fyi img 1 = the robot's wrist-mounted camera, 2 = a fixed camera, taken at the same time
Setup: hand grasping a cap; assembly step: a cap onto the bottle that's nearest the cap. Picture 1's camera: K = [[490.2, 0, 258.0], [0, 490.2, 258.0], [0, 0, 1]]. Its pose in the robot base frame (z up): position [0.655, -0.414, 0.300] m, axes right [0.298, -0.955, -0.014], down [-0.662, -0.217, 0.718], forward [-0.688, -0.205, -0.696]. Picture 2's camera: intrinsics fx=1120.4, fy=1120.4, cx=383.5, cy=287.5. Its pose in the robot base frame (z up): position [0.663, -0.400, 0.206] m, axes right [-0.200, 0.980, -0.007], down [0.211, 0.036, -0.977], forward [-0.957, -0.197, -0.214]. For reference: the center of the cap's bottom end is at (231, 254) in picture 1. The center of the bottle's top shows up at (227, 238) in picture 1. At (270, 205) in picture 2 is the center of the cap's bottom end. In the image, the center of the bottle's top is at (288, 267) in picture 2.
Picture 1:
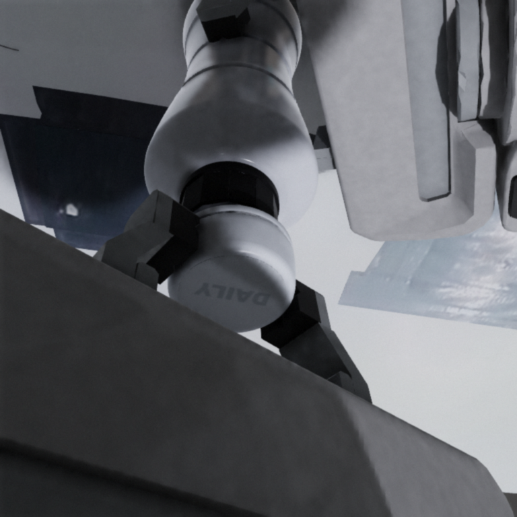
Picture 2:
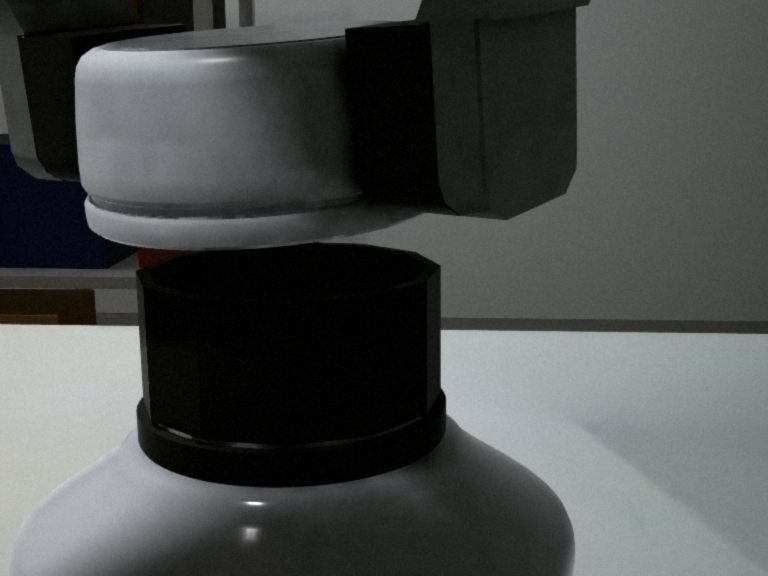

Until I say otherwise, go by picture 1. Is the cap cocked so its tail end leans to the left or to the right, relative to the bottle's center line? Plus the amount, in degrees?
right, 3.5°
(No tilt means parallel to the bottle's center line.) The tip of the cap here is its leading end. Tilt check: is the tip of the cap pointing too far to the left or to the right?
left
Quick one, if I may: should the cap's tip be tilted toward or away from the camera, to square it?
Toward
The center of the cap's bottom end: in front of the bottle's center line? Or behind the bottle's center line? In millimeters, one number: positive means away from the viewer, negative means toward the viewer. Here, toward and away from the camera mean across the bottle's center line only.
0.1
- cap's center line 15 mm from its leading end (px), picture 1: (232, 286)
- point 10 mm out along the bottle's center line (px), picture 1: (225, 259)
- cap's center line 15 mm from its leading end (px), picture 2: (257, 70)
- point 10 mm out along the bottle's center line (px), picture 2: (286, 180)
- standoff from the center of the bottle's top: 7.1 mm
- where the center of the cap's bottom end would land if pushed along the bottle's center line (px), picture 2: (272, 267)
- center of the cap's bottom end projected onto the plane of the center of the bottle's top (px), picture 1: (232, 239)
